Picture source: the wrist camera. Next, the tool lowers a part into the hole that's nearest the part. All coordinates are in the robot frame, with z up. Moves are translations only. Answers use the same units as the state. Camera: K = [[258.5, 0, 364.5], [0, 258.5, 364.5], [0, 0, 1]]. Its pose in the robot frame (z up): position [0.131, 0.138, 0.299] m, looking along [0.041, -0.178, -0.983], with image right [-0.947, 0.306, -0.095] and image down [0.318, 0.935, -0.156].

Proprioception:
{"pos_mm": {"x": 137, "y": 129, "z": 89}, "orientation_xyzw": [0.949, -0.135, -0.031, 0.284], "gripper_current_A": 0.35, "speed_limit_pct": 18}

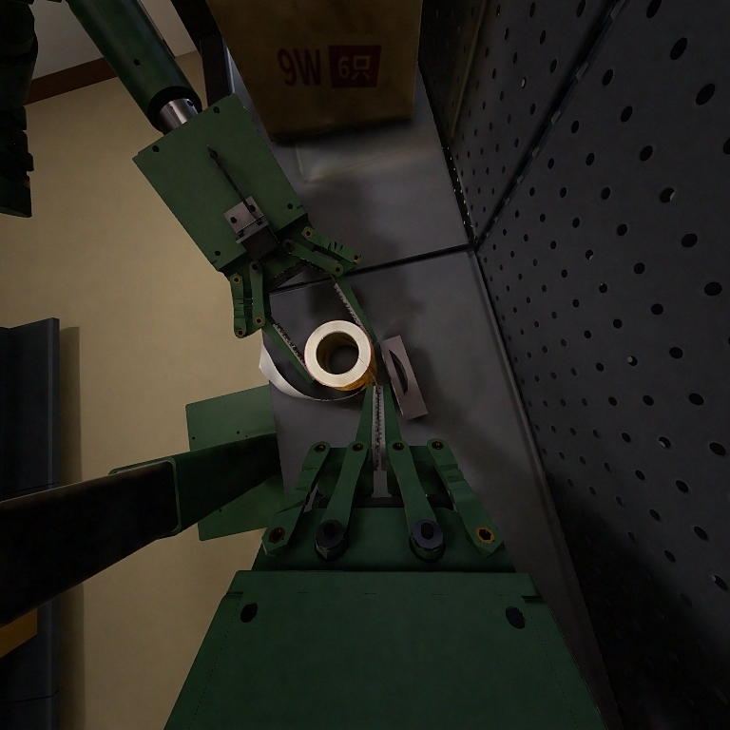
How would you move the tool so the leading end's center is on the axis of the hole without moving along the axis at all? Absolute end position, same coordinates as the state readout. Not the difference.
{"x": 107, "y": 122, "z": 89}
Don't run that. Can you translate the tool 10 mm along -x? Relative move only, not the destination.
{"x": -10, "y": 0, "z": 0}
